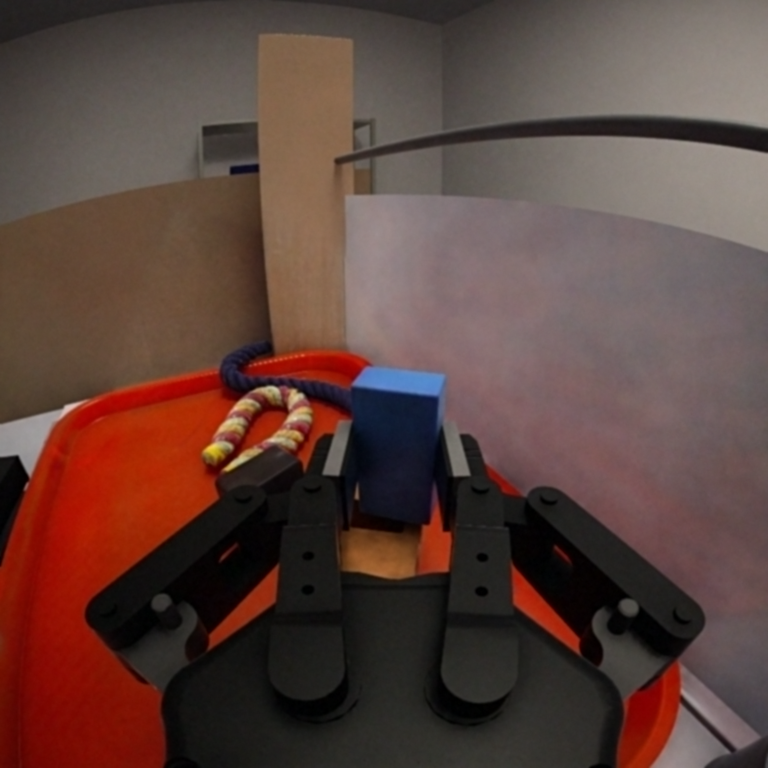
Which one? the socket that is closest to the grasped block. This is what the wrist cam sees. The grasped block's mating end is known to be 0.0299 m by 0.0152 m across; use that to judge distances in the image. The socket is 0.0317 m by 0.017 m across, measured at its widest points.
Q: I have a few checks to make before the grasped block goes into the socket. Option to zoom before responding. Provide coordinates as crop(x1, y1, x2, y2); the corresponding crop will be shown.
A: crop(300, 310, 540, 550)
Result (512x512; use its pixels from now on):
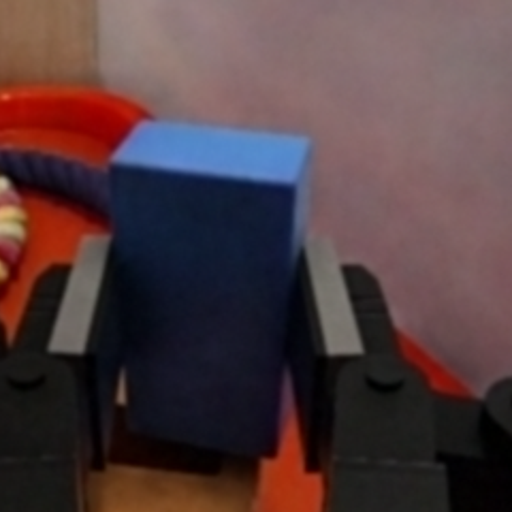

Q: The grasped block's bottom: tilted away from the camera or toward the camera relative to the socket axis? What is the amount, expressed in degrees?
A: away, 1°

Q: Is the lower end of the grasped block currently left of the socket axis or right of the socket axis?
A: right

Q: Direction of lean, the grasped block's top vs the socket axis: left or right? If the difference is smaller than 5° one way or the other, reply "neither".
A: neither

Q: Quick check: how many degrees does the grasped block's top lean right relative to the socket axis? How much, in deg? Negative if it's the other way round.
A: -1

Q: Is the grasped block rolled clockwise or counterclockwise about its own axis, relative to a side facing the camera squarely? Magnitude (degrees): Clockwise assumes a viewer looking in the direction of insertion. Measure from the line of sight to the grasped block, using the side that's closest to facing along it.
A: clockwise, 16°

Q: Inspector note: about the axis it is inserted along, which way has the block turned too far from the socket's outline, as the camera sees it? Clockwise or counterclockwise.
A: clockwise

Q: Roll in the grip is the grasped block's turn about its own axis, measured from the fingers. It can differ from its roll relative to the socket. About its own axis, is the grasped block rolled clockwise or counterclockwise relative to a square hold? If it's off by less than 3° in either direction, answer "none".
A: clockwise

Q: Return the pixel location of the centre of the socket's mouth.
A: [147, 436]

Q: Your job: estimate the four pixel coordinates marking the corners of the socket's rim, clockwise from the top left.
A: [81, 398], [231, 416], [220, 477], [60, 456]

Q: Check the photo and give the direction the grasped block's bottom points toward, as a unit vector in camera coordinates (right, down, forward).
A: [0.03, 0.88, 0.47]

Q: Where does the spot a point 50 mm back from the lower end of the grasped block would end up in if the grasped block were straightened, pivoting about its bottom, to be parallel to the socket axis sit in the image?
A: [216, 201]

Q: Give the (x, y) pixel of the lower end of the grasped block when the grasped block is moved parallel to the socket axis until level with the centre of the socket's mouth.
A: [210, 438]

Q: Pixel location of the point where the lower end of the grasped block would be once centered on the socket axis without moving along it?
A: [146, 419]

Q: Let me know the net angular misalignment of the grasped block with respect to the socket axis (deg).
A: 2°
